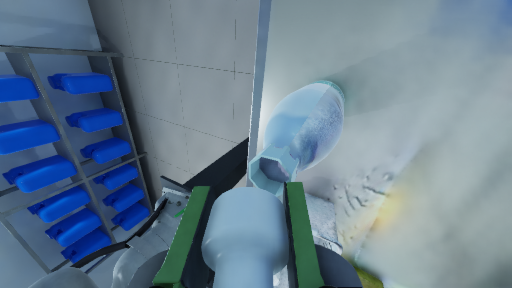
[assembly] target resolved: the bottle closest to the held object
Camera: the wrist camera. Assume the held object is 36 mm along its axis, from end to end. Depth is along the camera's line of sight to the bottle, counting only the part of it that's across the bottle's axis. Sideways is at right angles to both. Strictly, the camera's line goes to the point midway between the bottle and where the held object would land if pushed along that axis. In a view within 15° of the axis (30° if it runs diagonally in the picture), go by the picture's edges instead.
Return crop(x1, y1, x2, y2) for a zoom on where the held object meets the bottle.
crop(140, 78, 350, 288)
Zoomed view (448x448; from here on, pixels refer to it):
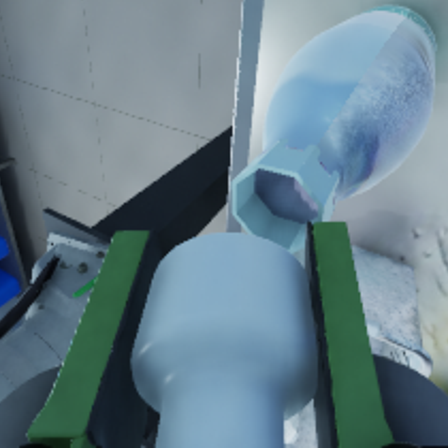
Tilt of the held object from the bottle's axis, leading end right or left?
Left
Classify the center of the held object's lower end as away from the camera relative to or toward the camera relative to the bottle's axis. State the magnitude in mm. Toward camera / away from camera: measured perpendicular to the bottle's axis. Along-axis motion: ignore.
Away, 2.8 mm
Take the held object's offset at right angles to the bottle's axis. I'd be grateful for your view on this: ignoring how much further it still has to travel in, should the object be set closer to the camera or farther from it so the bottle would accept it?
closer
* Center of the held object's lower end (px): (231, 287)
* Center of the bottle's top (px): (274, 210)
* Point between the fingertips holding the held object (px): (233, 262)
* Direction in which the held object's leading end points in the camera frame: [0.02, -0.46, 0.89]
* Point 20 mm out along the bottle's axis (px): (242, 256)
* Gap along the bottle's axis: 26.7 mm
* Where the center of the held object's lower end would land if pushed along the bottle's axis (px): (276, 221)
